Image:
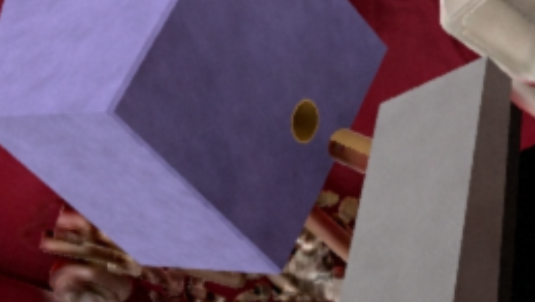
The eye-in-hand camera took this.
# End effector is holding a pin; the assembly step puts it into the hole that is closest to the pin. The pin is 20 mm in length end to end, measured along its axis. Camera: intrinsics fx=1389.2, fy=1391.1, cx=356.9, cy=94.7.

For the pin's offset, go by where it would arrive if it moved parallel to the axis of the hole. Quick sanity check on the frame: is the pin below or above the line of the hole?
Below
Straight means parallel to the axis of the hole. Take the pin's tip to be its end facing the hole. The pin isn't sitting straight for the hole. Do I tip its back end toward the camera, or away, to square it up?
Away
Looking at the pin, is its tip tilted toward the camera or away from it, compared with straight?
away
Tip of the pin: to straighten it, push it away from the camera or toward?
Toward
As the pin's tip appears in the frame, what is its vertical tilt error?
Tip tilted up
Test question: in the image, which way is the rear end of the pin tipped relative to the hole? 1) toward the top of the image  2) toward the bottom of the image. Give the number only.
2
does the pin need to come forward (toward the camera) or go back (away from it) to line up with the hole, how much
back, 2 mm
